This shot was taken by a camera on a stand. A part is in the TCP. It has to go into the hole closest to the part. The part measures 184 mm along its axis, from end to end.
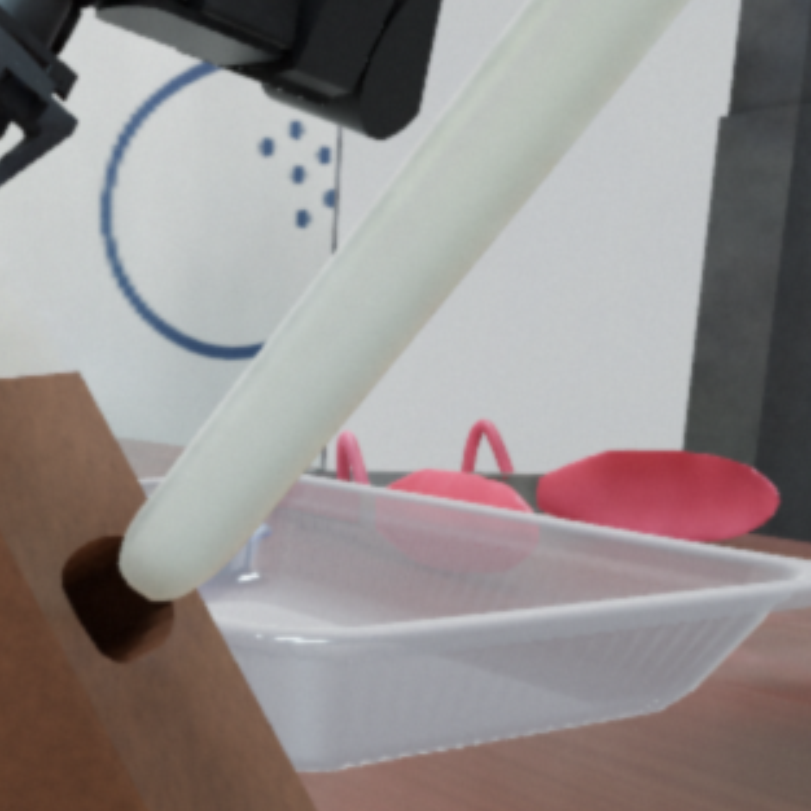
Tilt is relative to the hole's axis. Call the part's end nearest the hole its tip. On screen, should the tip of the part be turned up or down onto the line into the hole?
up

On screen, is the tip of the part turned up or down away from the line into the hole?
down

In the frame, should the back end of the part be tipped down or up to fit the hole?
down

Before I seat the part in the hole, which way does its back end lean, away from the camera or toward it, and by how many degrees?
Toward the camera, by 2 degrees.

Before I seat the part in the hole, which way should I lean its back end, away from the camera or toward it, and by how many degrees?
Away from the camera, by 2 degrees.

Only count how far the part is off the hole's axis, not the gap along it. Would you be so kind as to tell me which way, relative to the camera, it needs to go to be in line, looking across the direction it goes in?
Away from the camera
